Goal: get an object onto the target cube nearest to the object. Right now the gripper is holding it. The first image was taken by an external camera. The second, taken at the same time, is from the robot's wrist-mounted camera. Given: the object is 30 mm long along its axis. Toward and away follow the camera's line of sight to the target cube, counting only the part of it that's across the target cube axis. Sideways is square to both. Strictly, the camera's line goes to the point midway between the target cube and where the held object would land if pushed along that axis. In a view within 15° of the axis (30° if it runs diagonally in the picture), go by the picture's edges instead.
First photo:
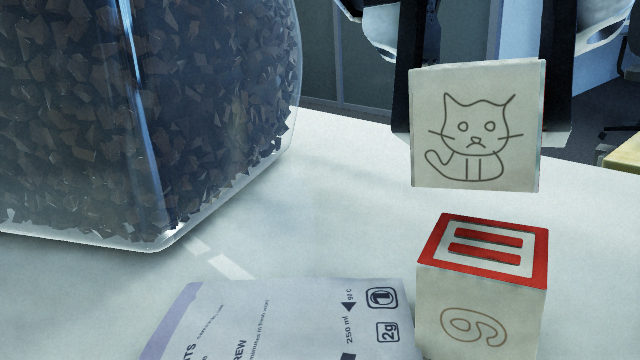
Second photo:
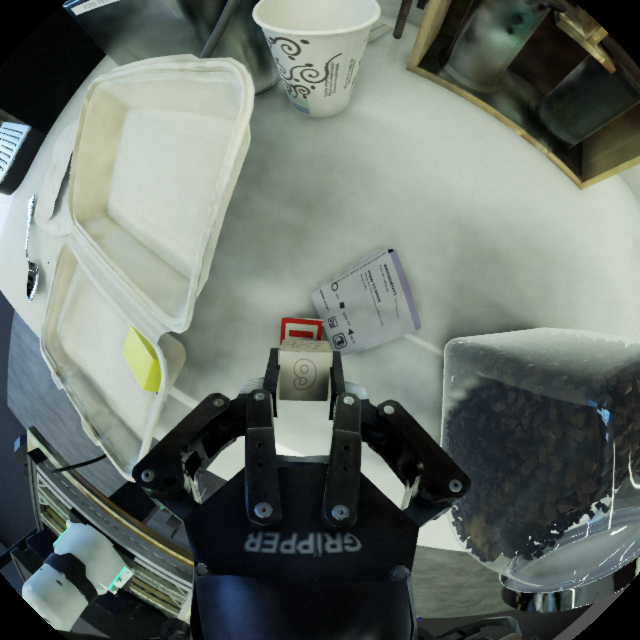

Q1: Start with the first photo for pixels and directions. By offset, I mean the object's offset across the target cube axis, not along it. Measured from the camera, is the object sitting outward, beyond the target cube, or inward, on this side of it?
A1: Outward
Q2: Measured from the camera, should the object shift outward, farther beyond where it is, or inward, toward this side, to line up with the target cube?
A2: Inward
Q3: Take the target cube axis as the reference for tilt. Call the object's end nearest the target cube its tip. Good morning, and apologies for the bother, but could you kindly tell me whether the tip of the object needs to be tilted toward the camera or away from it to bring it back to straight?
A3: Away
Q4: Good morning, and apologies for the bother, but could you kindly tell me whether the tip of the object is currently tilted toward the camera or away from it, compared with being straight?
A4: Toward
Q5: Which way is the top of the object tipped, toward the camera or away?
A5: away
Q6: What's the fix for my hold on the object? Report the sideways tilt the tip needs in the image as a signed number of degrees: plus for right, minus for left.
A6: -4°
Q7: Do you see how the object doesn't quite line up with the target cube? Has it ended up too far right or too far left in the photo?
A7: It's ended up too far left.
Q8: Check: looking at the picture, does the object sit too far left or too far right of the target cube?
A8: Too far left
